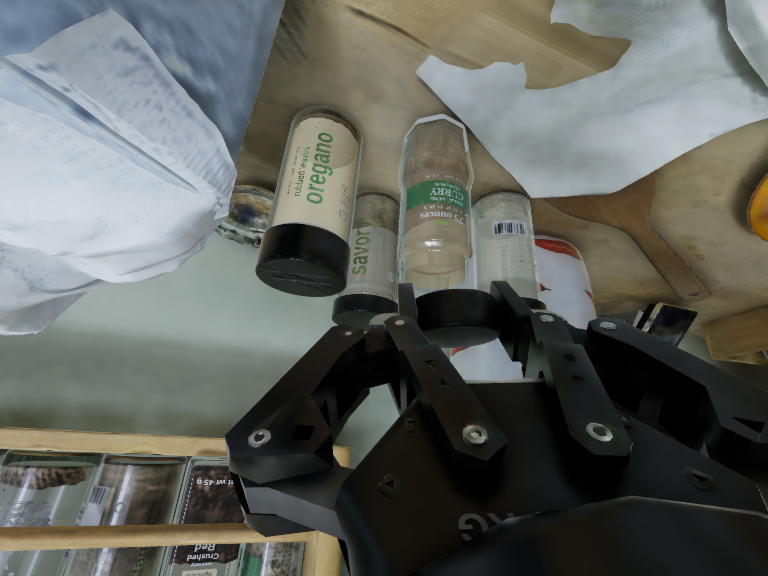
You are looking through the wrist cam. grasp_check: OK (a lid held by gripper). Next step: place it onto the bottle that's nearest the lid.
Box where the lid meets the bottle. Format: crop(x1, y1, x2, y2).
crop(350, 210, 560, 420)
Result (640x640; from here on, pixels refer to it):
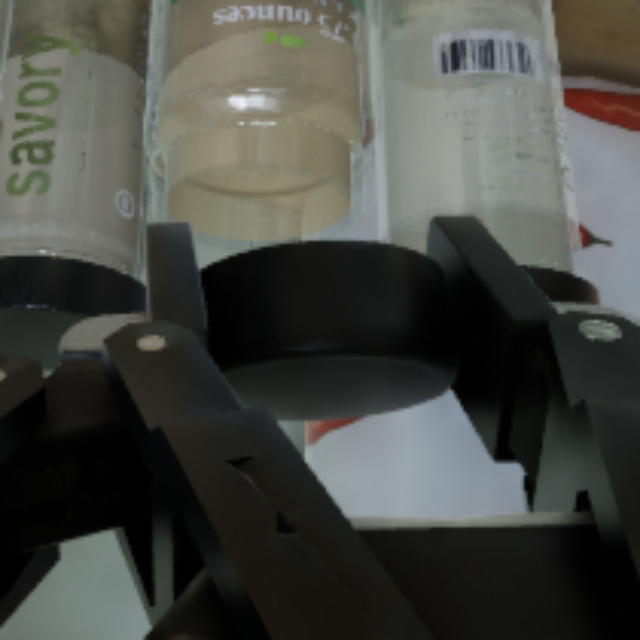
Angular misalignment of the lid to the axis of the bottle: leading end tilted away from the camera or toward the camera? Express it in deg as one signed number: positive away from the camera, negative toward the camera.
-1
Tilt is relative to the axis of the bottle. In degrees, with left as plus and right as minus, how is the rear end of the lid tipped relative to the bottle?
-4°
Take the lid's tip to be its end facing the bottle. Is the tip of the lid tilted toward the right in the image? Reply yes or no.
no
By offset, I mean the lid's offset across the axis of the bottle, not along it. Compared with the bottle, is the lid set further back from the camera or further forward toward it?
Further forward
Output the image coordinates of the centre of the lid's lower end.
(310, 288)
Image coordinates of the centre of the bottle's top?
(257, 214)
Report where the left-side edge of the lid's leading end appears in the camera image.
(182, 295)
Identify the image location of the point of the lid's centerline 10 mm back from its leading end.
(315, 349)
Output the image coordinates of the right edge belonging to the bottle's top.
(366, 214)
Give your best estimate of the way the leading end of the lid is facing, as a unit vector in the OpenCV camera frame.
[0.00, -0.92, 0.40]
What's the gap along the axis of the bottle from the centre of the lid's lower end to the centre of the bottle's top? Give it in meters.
0.0185 m
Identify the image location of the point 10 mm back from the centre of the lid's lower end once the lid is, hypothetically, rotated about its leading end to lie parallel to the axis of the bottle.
(311, 349)
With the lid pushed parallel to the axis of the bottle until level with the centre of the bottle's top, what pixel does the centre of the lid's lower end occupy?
(309, 184)
